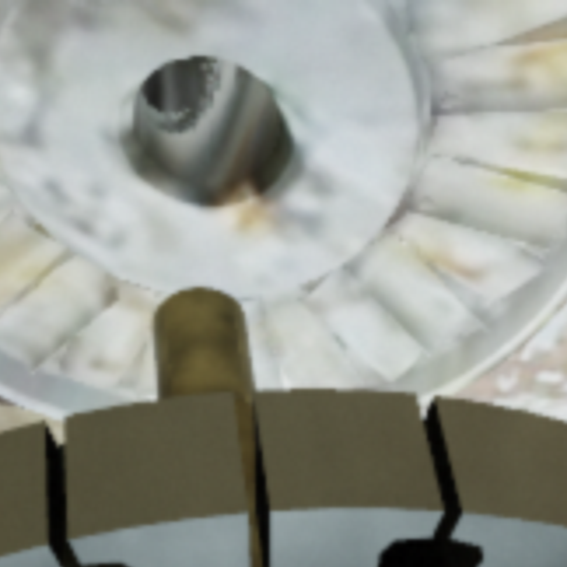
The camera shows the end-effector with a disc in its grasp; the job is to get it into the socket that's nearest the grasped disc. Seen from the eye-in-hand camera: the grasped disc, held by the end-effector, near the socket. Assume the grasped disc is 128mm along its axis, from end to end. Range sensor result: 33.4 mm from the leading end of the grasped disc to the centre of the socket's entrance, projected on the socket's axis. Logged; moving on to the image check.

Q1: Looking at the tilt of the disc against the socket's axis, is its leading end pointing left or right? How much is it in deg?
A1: Left, 6.9°

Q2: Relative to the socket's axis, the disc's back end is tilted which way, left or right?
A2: Right

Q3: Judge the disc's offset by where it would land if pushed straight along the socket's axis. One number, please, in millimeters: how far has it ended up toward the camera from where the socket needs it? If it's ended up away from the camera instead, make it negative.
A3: -7.0 mm

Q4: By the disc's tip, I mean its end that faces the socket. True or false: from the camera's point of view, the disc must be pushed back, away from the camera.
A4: False

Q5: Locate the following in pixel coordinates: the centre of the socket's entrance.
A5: (205, 134)

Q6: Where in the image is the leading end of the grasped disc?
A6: (199, 322)

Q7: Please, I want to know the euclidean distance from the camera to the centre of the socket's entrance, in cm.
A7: 23.1 cm

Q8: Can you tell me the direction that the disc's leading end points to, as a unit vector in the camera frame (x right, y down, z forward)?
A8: [-0.16, -0.80, 0.58]

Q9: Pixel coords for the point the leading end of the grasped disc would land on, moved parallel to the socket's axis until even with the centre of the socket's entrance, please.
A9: (208, 174)

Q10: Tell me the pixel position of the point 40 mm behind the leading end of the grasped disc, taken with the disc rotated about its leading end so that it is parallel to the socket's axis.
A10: (185, 542)
